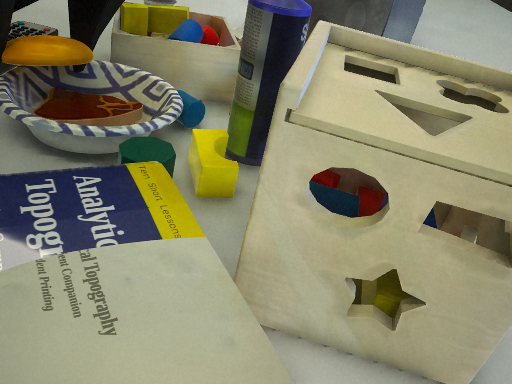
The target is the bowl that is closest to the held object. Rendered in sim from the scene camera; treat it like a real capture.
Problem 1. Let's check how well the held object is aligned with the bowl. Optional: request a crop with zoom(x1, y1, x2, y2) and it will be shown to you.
zoom(0, 0, 290, 290)
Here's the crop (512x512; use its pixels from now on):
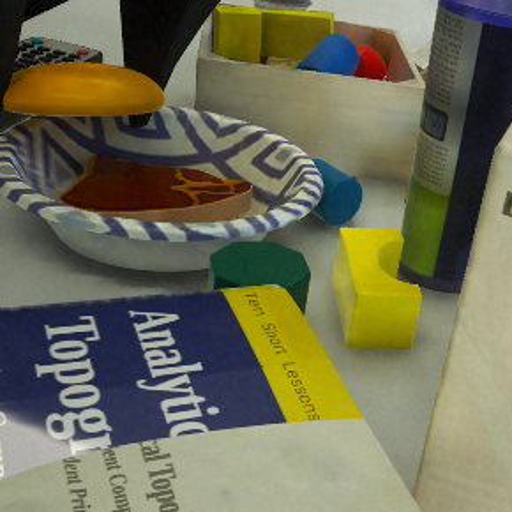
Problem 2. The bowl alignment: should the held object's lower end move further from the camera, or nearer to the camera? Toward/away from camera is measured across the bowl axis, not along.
Nearer
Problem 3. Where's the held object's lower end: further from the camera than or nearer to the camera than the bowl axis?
Further
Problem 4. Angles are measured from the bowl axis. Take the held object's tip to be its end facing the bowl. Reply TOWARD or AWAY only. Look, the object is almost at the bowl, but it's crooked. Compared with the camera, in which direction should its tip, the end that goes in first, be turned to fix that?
AWAY
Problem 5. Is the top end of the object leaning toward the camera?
No
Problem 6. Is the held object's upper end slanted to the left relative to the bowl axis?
Yes
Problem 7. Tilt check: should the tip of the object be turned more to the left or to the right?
left
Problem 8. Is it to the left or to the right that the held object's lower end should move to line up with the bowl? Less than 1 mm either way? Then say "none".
Right
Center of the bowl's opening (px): (164, 158)
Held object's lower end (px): (83, 109)
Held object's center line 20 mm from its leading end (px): (79, 65)
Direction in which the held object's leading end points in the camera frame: [-0.04, 0.94, 0.35]
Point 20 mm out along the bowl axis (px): (164, 118)
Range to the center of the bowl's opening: 43.6 cm
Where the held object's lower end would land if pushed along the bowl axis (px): (84, 133)
